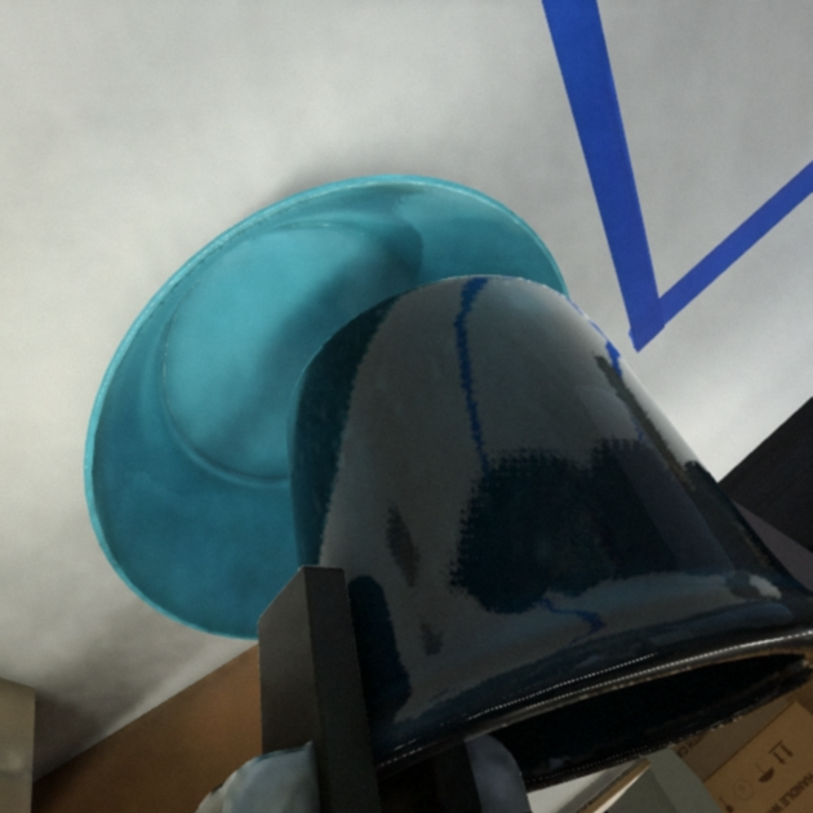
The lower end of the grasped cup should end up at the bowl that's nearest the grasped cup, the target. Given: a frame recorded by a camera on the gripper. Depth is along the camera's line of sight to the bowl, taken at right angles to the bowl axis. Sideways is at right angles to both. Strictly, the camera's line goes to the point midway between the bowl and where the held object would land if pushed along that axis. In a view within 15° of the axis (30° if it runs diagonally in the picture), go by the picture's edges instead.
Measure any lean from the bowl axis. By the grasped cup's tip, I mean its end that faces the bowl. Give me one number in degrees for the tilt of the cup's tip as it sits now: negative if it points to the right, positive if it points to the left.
-19°
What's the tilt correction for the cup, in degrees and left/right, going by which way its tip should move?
19° left
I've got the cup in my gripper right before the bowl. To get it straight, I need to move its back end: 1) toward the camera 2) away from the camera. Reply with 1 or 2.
1
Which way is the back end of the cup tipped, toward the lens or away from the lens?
Away from the lens
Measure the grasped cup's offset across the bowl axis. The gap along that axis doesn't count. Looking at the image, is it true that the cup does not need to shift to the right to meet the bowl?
Yes
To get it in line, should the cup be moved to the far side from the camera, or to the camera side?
To the far side from the camera, 12.0 mm.
